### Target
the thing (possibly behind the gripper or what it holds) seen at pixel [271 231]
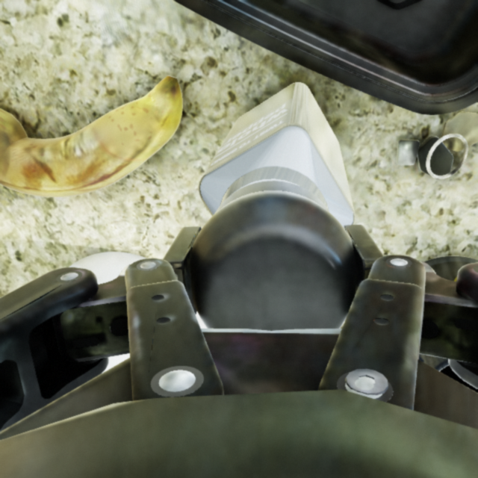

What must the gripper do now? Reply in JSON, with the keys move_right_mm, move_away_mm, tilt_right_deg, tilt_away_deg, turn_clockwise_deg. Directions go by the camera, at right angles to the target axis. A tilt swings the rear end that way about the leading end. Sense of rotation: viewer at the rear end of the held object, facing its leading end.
{"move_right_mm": -0.8, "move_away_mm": -1.7, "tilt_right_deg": -4, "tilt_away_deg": 6, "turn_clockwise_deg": 0}
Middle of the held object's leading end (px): [271, 242]
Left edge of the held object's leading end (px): [208, 234]
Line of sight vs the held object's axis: 23°
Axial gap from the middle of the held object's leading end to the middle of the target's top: 6 mm
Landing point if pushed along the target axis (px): [272, 235]
